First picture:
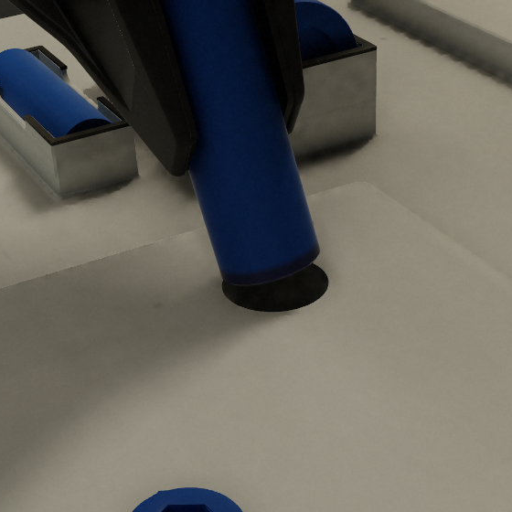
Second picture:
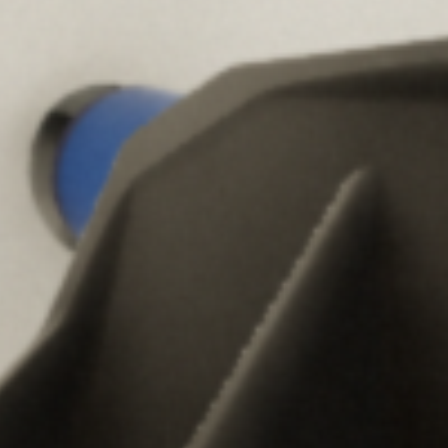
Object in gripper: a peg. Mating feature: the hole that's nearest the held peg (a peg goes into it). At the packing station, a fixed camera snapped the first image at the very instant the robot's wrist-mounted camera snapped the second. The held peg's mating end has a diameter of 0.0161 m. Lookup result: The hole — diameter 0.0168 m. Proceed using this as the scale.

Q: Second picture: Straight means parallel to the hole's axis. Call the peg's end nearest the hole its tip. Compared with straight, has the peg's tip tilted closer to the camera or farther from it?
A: Farther from the camera.

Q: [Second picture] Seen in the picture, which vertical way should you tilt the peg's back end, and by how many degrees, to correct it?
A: Up, 14°

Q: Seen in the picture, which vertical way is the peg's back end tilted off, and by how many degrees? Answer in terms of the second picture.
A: Down, 14°

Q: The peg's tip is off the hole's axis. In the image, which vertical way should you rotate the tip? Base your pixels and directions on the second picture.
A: Down
